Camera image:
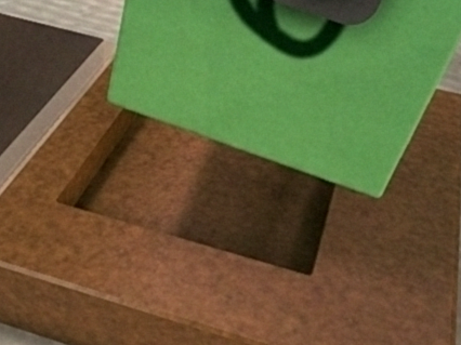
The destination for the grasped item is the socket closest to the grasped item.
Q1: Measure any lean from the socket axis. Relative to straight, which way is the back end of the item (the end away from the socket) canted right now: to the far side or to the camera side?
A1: Far side
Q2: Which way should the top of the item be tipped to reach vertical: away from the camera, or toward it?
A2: toward
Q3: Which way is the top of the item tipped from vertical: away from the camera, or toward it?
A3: away
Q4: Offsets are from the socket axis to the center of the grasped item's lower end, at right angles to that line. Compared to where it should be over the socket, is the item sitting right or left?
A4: right
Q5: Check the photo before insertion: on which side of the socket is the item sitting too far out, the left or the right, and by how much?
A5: The right, 10.4 mm
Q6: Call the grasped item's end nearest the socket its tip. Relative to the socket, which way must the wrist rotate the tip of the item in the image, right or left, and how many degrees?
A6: Right, 7 degrees
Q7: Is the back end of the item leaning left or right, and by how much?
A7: Right, 7°
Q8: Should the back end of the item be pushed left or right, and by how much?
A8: Left, 7°
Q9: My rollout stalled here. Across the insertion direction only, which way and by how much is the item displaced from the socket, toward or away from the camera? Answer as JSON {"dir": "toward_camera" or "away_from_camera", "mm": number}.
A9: {"dir": "toward_camera", "mm": 2.1}
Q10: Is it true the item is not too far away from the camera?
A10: Yes
